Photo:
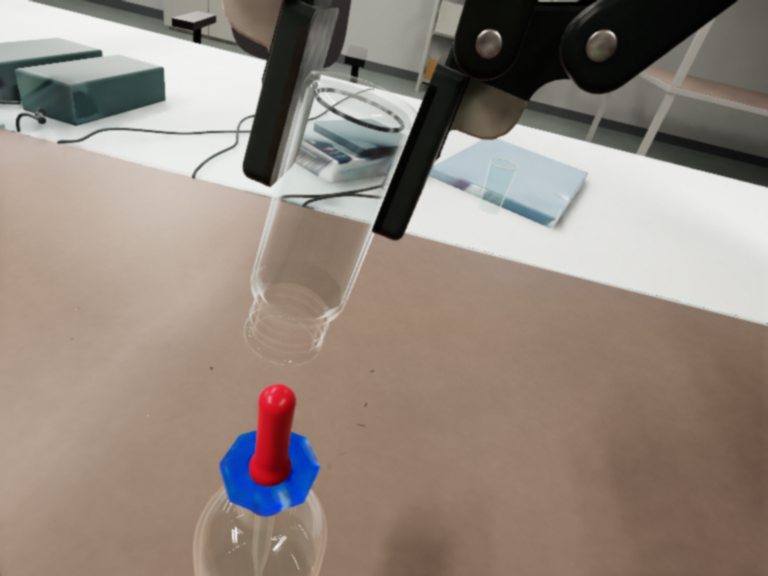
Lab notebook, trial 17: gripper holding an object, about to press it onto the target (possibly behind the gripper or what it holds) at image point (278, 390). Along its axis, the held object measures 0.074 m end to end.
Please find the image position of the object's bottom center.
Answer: (282, 338)
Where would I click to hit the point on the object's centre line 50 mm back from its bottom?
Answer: (332, 190)
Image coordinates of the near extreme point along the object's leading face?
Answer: (279, 366)
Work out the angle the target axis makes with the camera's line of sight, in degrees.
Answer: 42.9 degrees
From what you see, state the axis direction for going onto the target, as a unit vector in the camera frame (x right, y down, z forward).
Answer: [-0.20, 0.81, 0.55]
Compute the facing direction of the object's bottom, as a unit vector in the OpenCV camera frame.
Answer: [-0.35, 0.78, 0.52]
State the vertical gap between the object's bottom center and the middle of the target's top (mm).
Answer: 28 mm
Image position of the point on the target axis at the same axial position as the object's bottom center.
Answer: (285, 328)
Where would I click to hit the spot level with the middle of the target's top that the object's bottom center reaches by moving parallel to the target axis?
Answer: (276, 401)
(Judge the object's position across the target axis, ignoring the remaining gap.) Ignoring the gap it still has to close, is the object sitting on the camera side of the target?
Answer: Yes
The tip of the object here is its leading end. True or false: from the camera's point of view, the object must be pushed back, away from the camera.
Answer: True
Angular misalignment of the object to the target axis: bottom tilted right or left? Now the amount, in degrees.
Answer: left, 9.4 degrees
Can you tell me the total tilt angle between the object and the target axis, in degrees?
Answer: 9.4 degrees
